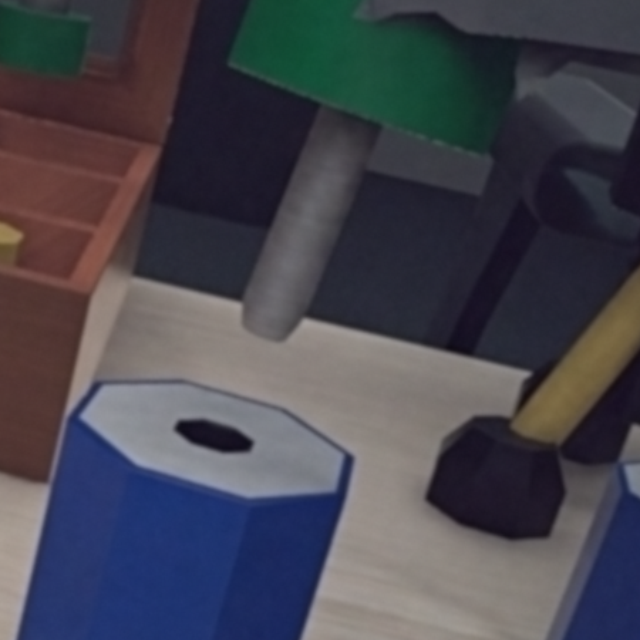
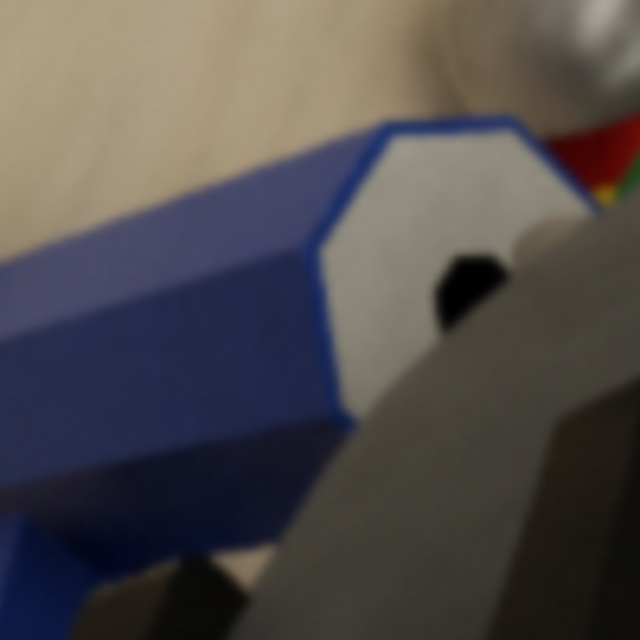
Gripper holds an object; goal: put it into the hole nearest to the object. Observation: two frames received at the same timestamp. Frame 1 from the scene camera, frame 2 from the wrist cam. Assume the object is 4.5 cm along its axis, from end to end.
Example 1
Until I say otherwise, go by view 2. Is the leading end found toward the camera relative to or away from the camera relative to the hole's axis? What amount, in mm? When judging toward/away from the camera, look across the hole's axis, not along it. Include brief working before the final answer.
View 2: leading end at (535, 260), hole at (482, 311)
View 1: leading end at (262, 334), hole at (214, 435)
Let g be the gap along the axis, d the offset away from view 2's camera, and s the offset downward in view 2
s ≈ -3.1 mm
In view 2 it looks 5.4 mm out along the axis: 0.61 g + 0.79 d + 0.01 s = 5.4
In view 1 it looks 13.3 mm out along the axis: 0.93 g + 0.24 d + 0.26 s = 13.3
Solving: g = 16.7 mm, d = -6.0 mm
Final answer: toward, 6.0 mm
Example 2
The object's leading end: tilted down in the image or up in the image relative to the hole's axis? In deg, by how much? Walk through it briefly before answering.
Leading end at (535, 260)
10 mm back along its center line: (612, 259)
If it were straight, that would be at (609, 240)
The difference has a component of 19.3 px down in the image
At about 12.24 px/mm, that's 19.3 / 12.24 = 1.6 mm
Its tail end leans asin(1.6 / 10) = 9° that way, so its leading end points up in the image
Final answer: up, 9 degrees
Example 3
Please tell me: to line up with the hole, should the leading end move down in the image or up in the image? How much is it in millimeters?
down, 3.1 mm
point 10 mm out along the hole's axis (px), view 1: (233, 363)
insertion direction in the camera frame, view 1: [-0.19, 0.89, 0.41]
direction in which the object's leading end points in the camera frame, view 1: [-0.32, 0.89, 0.32]
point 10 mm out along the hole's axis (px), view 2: (549, 294)
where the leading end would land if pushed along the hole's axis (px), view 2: (422, 290)
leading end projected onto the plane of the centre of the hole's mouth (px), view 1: (227, 458)
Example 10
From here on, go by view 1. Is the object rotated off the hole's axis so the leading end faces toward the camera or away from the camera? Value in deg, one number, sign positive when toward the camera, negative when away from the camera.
6
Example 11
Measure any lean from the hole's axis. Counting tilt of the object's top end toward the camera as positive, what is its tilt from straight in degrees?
-6°
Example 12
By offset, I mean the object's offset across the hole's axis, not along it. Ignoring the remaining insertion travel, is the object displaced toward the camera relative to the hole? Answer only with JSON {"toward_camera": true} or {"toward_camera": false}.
{"toward_camera": true}
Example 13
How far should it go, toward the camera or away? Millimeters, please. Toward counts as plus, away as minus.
-6.3 mm
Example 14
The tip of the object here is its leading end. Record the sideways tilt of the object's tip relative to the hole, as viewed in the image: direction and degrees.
Left, 7°
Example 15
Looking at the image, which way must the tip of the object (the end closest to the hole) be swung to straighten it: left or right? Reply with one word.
right
